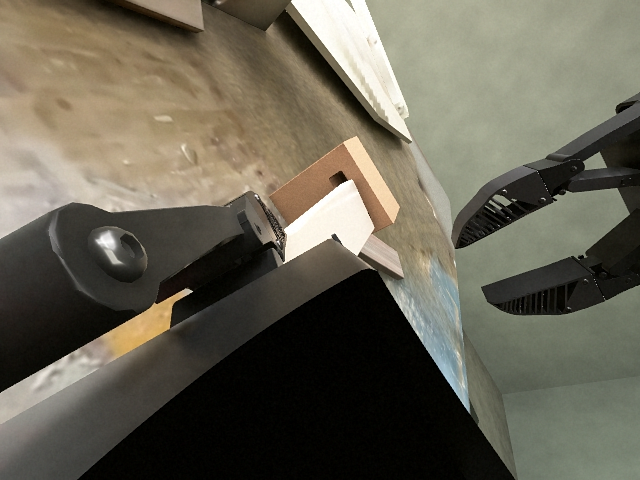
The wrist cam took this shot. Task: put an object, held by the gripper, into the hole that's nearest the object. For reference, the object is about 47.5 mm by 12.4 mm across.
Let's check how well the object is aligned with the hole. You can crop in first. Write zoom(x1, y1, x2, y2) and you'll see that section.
zoom(280, 130, 410, 260)
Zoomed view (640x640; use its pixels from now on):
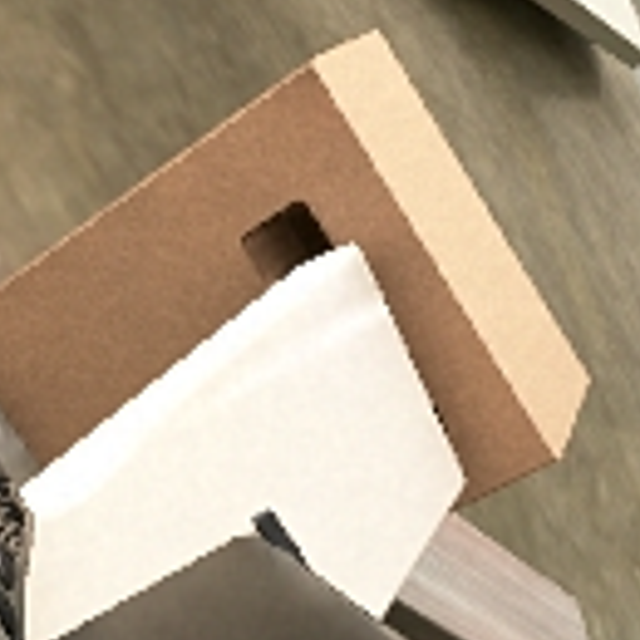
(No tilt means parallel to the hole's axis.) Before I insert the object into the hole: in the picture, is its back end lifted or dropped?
Dropped
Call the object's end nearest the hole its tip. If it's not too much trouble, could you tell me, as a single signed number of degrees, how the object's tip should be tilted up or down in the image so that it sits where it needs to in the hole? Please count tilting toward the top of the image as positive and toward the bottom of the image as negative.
-2°
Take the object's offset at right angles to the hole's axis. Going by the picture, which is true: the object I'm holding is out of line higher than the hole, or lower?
lower
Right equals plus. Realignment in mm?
-8 mm
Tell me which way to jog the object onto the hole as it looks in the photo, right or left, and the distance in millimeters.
Left, 8 millimeters
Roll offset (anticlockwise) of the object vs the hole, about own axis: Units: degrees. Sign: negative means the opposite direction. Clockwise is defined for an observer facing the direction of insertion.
-8
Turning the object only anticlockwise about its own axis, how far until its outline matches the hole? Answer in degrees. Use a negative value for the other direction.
8
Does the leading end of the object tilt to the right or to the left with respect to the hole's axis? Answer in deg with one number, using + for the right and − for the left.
3
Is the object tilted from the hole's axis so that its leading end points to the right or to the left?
right
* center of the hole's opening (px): (344, 337)
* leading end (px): (383, 378)
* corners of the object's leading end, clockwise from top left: (295, 268), (357, 241), (469, 486), (407, 505)
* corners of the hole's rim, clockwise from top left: (236, 239), (301, 195), (452, 435), (385, 470)
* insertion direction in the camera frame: [0.35, -0.41, 0.85]
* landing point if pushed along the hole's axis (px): (387, 372)
